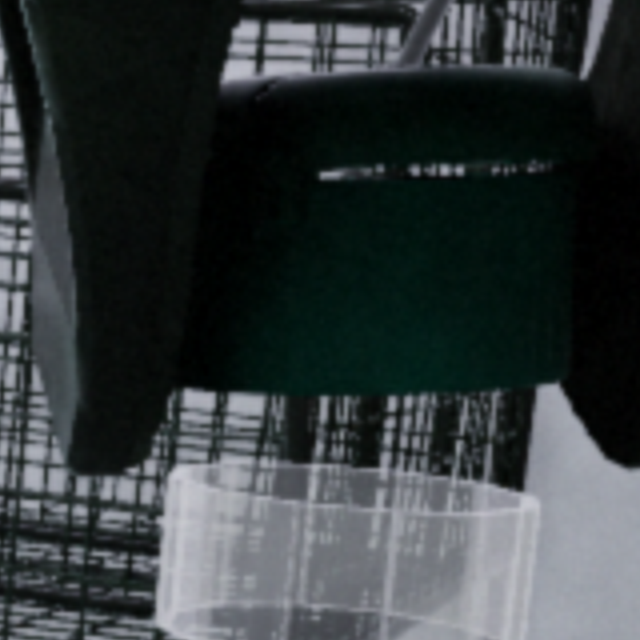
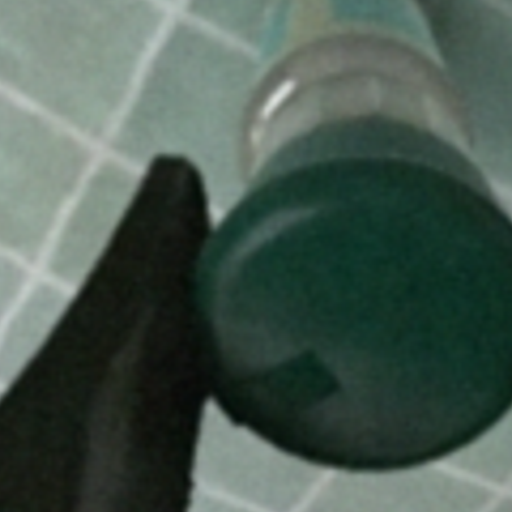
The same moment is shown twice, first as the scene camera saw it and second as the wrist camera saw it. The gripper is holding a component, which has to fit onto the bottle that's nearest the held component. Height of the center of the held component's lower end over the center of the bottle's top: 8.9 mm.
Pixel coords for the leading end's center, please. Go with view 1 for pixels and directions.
[362, 380]

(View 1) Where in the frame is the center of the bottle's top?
[351, 485]

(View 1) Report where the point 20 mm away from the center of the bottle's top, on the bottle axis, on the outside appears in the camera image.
[376, 246]

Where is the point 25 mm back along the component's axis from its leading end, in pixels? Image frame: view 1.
[366, 74]

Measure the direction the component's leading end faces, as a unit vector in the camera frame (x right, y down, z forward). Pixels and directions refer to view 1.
[0.03, 0.98, 0.19]

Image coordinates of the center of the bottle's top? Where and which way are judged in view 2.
[366, 216]

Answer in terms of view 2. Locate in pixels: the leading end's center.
[369, 246]

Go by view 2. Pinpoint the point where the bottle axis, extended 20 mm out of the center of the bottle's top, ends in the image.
[375, 289]

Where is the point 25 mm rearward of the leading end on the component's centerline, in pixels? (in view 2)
[360, 350]

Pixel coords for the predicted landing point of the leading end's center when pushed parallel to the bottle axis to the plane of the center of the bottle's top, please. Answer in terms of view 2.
[366, 216]

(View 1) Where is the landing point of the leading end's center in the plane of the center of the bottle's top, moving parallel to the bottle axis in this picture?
[351, 485]

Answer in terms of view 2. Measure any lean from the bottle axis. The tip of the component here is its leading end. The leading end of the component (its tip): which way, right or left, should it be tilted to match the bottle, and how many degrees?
Left, 5°

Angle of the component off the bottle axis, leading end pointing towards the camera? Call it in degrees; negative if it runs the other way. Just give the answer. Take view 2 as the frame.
-2

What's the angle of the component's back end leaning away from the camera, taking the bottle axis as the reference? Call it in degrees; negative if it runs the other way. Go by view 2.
-2

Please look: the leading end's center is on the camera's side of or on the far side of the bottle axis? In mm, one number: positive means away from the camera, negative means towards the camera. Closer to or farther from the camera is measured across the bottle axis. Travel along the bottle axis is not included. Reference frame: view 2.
0
